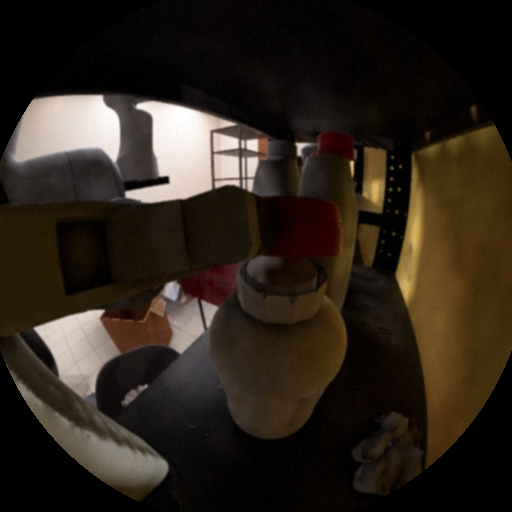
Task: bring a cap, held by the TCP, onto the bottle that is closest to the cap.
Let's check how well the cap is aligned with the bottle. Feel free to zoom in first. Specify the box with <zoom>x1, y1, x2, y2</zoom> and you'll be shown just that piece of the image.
<zoom>210, 160, 360, 310</zoom>
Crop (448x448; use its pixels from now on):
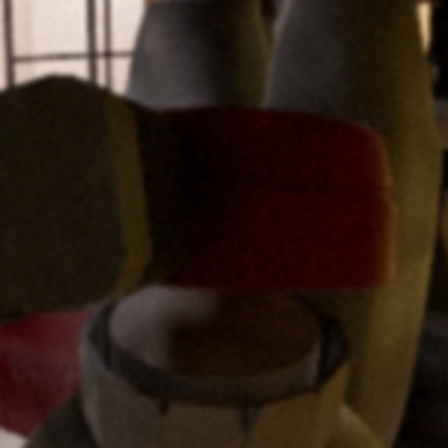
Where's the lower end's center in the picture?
x=226, y=266
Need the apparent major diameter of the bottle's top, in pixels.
211 px
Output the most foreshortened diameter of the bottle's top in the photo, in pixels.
98 px
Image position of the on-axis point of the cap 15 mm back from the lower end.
x=230, y=156
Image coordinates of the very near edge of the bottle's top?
x=211, y=377
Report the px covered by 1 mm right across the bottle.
6.8
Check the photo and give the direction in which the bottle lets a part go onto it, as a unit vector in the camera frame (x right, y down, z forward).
[0.02, 0.92, 0.40]
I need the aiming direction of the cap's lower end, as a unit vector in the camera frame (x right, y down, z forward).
[-0.02, 0.99, 0.15]
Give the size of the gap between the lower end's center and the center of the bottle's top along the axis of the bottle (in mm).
9.2 mm
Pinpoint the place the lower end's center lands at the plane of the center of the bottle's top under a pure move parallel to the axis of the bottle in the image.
x=223, y=326
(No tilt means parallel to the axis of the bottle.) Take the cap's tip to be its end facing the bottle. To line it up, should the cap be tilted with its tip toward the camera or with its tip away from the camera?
Tilt it 15° with its tip away from the camera.
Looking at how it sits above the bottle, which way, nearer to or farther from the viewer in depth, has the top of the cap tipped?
Away from the viewer
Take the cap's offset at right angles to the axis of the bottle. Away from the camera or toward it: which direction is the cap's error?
Toward the camera.
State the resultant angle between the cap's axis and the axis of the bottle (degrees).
15 degrees
